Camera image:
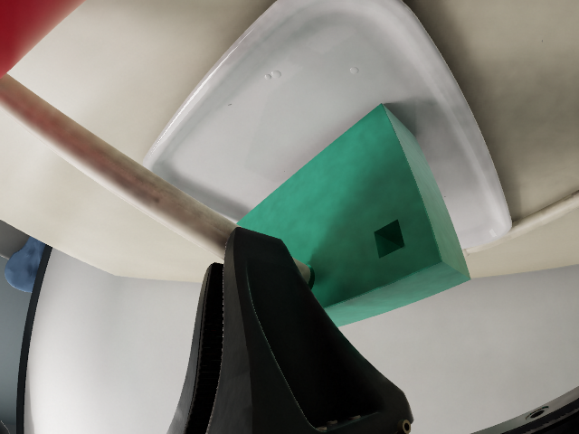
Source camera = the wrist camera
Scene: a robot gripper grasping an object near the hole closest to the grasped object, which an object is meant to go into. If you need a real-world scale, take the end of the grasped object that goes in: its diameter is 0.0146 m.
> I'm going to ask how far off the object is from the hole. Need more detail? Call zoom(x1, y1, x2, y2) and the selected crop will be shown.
zoom(180, 190, 350, 360)
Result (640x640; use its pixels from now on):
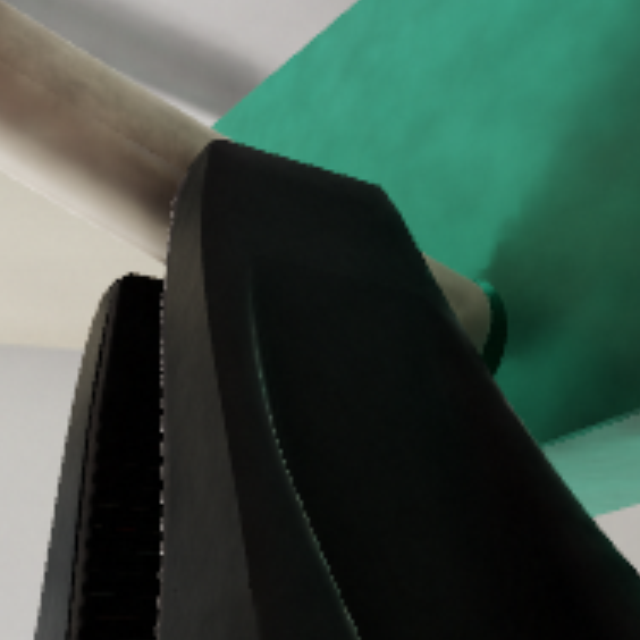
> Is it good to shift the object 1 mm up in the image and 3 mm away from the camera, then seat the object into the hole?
No. Swing the object's tail end 11° down in the image and 12° towards the camera, pivoting on its leading end. Then make that move, and push it straight in.
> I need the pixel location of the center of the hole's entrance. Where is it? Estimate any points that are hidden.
(461, 342)
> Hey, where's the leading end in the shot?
(460, 348)
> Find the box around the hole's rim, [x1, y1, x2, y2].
[419, 280, 507, 406]
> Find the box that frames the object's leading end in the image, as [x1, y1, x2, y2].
[423, 294, 499, 404]
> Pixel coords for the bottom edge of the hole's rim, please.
(443, 405)
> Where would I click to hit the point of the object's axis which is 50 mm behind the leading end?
(64, 123)
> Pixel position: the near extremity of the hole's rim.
(503, 354)
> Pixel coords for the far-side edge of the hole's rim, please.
(423, 332)
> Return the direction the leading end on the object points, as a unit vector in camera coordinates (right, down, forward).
[0.81, 0.51, 0.30]
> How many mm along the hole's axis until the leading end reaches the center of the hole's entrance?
3 mm
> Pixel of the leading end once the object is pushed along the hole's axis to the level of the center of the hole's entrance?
(477, 353)
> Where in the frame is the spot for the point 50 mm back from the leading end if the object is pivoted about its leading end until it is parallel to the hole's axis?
(41, 219)
